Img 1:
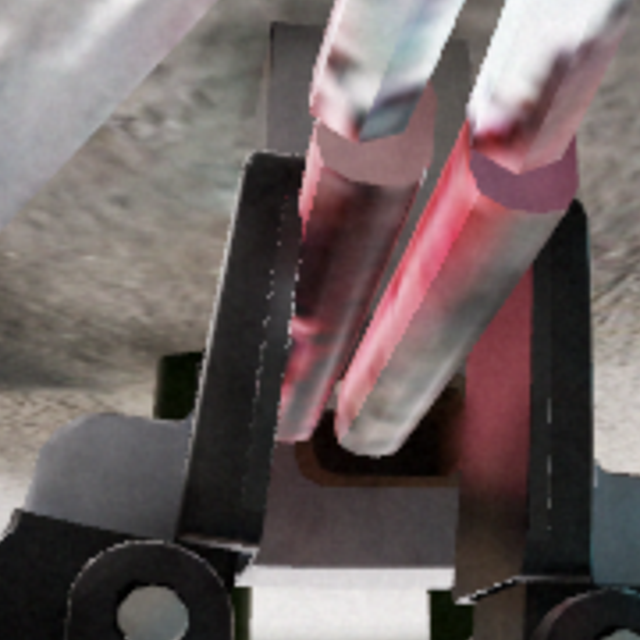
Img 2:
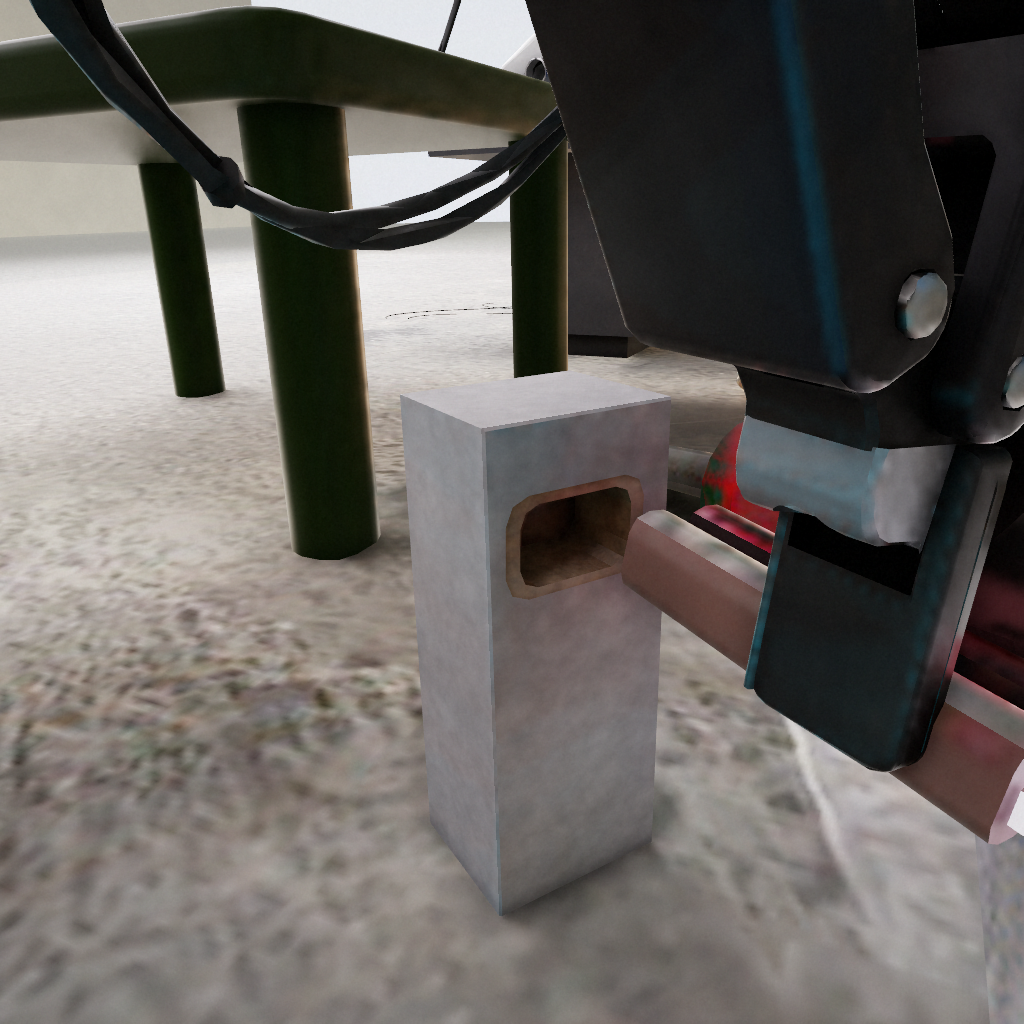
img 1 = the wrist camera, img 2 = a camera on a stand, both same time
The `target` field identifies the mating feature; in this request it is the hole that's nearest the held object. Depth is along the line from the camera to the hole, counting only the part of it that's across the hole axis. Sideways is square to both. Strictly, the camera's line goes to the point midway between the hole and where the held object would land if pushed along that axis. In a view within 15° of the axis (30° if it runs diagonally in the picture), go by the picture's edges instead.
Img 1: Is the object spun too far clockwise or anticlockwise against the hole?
clockwise

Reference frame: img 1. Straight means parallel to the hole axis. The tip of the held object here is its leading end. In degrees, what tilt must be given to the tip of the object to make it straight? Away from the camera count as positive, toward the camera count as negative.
+4°

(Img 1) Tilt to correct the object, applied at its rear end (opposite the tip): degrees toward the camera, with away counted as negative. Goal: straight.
4°

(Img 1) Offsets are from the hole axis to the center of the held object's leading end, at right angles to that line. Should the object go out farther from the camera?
Yes

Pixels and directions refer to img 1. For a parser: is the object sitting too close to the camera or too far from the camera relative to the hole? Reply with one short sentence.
It is too close to the camera.

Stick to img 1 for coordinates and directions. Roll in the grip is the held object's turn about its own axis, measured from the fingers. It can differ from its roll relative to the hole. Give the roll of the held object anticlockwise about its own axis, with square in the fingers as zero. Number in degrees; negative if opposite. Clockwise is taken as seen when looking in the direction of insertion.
0

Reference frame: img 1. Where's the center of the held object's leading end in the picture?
[329, 403]

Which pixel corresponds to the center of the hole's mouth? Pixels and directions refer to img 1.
[392, 428]

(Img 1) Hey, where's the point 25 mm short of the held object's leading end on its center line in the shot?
[365, 327]

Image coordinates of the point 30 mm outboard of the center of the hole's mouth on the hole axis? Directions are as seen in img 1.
[443, 367]

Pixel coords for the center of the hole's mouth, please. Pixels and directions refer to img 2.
[577, 536]

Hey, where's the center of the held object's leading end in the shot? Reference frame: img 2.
[674, 544]

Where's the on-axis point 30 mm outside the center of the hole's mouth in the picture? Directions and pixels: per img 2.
[696, 600]

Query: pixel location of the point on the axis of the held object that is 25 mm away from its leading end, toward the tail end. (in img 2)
[788, 613]

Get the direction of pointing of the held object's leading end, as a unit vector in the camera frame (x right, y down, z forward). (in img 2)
[-0.51, -0.37, 0.78]

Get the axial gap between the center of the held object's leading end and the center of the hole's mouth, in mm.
12.4 mm

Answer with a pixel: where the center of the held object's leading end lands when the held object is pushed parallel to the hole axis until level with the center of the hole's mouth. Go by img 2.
[628, 523]

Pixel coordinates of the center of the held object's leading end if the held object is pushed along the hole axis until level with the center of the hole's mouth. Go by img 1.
[316, 426]

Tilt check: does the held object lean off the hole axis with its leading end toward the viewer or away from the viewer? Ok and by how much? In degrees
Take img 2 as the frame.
Toward, 2°

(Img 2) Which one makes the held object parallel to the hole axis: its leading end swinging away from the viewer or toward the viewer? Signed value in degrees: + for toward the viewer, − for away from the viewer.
-2
